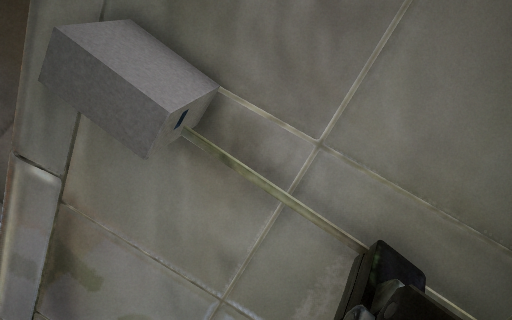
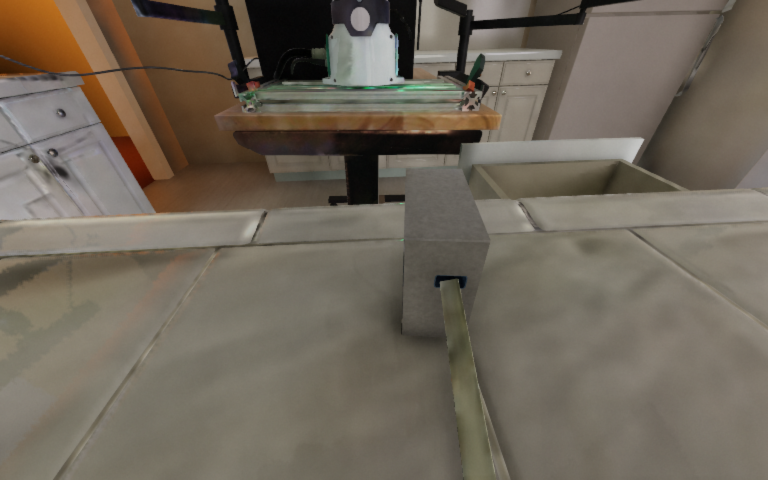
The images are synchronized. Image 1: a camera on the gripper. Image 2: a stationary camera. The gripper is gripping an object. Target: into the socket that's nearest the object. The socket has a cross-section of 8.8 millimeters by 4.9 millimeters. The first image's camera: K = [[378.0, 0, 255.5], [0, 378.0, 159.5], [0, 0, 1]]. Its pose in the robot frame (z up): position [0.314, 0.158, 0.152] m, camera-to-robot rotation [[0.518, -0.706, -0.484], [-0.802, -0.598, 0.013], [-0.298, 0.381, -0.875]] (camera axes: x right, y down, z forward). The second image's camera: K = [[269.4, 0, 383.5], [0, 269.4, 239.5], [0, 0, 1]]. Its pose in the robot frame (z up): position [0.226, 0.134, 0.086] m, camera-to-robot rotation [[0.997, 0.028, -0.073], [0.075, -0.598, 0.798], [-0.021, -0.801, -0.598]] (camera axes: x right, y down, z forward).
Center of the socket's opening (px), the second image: [450, 281]

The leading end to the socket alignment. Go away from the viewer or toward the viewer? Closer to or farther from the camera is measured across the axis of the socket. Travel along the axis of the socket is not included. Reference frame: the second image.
Away

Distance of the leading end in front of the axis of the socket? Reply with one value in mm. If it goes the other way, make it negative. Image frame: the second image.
3.7
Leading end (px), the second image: [449, 281]
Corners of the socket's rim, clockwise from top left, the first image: [183, 112], [189, 108], [179, 126], [173, 129]
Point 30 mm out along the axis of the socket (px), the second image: [467, 385]
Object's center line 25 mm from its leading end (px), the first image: [238, 166]

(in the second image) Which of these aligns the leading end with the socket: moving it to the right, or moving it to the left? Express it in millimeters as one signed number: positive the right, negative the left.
0.3
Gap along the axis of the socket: 3.3 mm
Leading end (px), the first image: [182, 129]

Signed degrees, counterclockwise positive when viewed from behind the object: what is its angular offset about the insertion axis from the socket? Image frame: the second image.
+18

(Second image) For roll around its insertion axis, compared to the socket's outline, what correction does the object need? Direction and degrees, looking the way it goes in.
Clockwise 18°
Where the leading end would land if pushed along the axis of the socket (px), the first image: [175, 124]
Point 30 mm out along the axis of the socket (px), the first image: [244, 166]
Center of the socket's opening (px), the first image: [181, 119]
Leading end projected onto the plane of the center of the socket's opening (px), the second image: [447, 273]
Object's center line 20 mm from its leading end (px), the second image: [459, 350]
